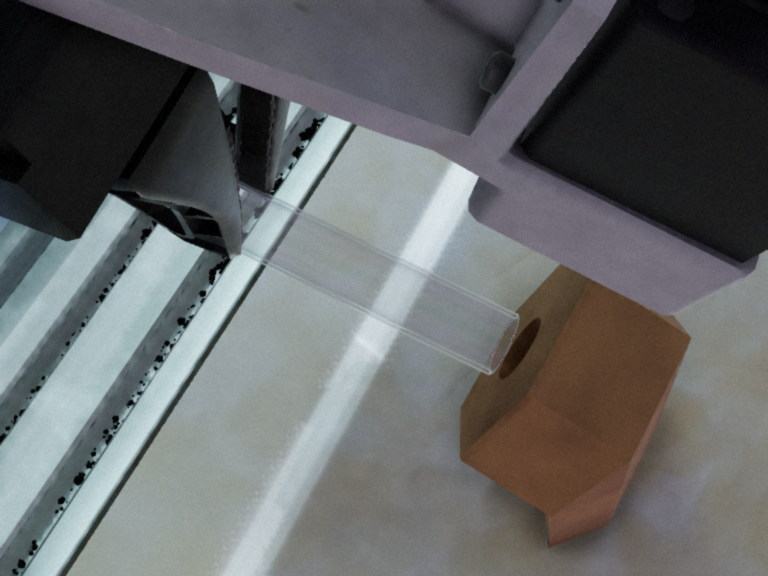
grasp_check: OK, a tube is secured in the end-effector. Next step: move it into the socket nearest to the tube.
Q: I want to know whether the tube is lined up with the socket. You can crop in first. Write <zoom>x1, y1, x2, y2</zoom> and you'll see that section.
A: <zoom>200, 140, 580, 520</zoom>
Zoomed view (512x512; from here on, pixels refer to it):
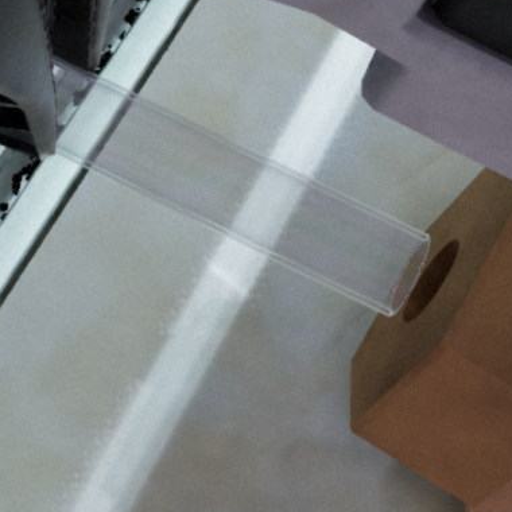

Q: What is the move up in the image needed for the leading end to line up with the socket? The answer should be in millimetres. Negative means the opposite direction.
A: 1.2

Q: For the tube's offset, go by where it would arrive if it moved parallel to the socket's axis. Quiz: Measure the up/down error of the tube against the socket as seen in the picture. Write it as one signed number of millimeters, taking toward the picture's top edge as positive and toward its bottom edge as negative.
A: -1.2 mm

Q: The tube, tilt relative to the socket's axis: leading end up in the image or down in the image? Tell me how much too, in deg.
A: up, 7°

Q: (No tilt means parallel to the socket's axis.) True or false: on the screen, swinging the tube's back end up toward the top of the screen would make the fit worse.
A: False

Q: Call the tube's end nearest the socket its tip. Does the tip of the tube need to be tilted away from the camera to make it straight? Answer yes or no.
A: yes

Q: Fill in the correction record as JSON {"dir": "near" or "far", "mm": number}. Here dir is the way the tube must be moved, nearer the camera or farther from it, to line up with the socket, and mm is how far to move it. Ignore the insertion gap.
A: {"dir": "near", "mm": 2.8}

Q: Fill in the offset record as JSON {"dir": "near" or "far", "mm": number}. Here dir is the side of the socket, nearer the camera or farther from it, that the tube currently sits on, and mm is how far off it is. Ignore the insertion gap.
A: {"dir": "far", "mm": 2.8}

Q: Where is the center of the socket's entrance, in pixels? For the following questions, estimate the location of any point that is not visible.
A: (430, 280)

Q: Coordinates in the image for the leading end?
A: (409, 275)

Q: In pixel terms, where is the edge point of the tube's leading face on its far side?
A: (402, 271)

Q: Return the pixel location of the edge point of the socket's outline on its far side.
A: (421, 275)

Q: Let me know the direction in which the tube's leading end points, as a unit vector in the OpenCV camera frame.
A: [0.90, 0.44, 0.03]

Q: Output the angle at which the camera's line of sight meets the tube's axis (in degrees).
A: 80°

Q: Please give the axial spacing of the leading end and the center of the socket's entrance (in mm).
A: 2.9 mm

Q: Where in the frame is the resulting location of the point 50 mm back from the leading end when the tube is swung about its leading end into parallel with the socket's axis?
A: (155, 114)

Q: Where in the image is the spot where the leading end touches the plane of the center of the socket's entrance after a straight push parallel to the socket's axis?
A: (423, 285)

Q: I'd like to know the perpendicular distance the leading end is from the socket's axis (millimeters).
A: 3.0 mm
